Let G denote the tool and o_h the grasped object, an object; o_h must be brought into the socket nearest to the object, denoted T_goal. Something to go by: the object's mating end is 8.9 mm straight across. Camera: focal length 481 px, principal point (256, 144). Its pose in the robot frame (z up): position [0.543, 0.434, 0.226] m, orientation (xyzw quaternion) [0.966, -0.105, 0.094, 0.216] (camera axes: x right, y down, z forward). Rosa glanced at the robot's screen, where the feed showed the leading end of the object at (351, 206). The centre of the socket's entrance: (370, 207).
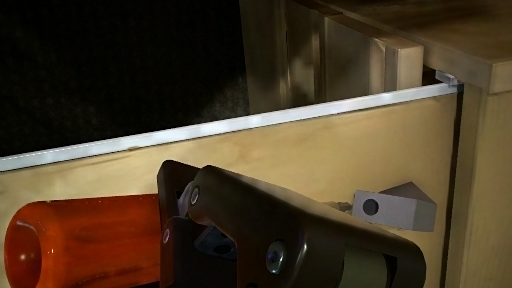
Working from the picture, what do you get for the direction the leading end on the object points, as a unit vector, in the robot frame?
[0.70, -0.47, -0.54]
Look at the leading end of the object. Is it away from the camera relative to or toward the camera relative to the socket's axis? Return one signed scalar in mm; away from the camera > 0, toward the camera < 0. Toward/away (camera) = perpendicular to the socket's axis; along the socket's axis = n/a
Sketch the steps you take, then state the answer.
Leading end at (351, 206), socket at (370, 207)
Gap along the axis ≈ 11.4 mm
Pushed straight in, it lands at (358, 207)
Its miss has a component of 12.0 px away from the camera
Scale that way ≈ 1.6 px/mm
Offset = 12.0 / 1.6 = 7.5 mm
So: 7.5
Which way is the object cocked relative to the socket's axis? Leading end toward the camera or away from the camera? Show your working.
Leading end at (351, 206)
50 mm back along its center line: (304, 213)
If it were straight, that would be at (311, 199)
The difference has a component of 5.5 px away from the camera
At about 1.78 px/mm, that's 5.5 / 1.78 = 3.1 mm
Its tail end leans asin(3.1 / 50) = 4° that way, so its leading end points toward the camera
So: toward
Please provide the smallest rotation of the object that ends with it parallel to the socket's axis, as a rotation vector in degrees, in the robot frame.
[-4, 2, -8]
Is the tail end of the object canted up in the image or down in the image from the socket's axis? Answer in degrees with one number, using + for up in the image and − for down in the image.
-8
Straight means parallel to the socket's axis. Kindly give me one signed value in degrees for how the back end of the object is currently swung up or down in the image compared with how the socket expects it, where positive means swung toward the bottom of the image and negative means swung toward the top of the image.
+8°
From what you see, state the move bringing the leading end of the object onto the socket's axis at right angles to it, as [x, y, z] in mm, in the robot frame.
[5.7, 1.5, 4.8]
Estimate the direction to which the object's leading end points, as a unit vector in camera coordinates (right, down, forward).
[0.62, 0.03, 0.78]
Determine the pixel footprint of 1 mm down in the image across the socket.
1.7
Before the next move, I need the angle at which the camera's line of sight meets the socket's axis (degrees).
21
